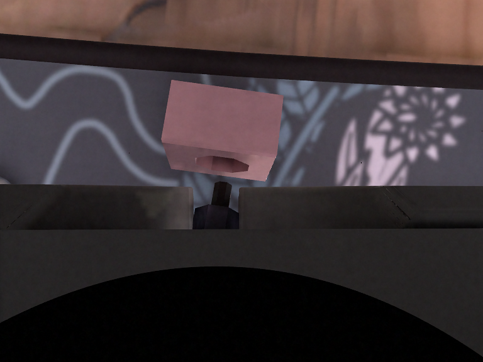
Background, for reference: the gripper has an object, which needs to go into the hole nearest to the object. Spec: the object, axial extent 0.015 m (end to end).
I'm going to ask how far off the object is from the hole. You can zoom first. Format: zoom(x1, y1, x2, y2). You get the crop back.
zoom(180, 130, 320, 270)
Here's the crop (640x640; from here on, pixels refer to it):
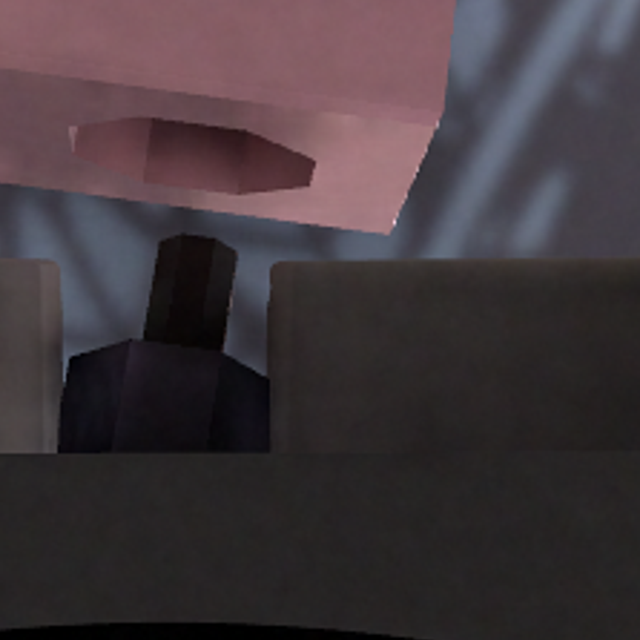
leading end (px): [198, 254]
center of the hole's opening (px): [192, 157]
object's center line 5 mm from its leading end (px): [182, 350]
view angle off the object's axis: 63°
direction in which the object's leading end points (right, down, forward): [0.13, -0.87, 0.47]
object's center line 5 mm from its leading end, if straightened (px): [184, 358]
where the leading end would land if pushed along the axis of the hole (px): [206, 193]
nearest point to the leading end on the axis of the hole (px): [183, 221]
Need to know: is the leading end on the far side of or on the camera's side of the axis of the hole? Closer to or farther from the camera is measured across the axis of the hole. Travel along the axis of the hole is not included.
far side
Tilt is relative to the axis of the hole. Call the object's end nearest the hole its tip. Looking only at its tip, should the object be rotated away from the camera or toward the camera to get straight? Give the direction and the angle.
Toward the camera, 14°
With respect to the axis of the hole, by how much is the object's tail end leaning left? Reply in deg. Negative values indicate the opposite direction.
2
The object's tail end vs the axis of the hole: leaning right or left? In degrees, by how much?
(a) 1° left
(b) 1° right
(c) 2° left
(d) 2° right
c
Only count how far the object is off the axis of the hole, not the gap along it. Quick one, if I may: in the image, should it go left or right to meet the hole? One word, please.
left
